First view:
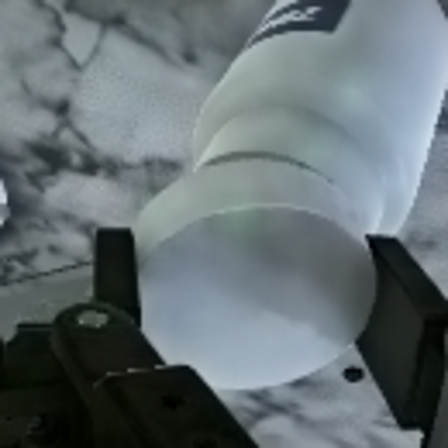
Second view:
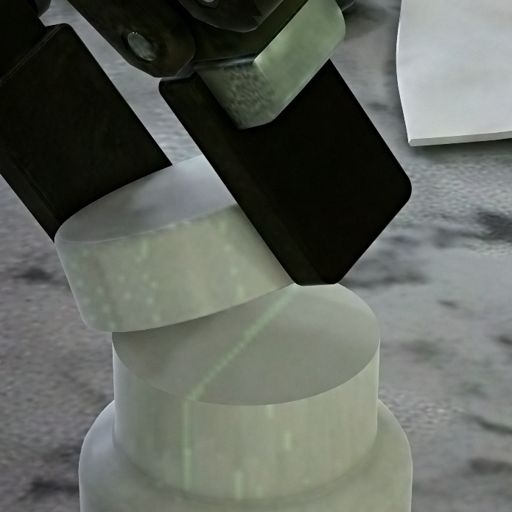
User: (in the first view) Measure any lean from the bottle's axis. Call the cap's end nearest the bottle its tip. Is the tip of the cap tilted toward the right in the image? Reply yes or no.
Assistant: no
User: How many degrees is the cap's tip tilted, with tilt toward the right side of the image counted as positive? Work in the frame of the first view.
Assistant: -23.7°
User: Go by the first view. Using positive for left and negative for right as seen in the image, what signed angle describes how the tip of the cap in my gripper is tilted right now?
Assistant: 23.7°
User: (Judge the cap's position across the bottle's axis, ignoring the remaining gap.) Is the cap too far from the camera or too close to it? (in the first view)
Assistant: Too close to the camera, by 3.4 mm.
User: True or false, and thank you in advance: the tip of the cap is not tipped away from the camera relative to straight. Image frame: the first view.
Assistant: False
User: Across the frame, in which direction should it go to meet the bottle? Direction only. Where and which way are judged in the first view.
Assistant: right
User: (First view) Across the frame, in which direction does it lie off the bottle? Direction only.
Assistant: left
